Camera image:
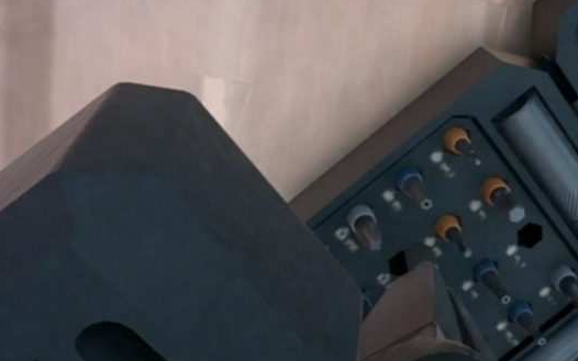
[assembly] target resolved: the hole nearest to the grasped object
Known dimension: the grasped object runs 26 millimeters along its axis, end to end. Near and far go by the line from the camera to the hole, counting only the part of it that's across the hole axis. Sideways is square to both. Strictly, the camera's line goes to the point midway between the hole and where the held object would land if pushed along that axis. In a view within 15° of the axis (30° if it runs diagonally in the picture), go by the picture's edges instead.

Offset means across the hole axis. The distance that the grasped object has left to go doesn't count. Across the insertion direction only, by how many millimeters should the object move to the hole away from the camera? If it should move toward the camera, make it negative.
+7.4 mm

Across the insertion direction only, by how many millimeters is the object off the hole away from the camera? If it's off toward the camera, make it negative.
-7.4 mm

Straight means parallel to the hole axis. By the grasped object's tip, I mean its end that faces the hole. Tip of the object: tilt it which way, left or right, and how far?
6.6° to the left

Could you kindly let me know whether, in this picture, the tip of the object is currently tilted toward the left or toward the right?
The tip is tilted toward the right.

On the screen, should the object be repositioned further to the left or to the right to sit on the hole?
It should be repositioned further to the left.

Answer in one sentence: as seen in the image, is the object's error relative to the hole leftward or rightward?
Its error is rightward.
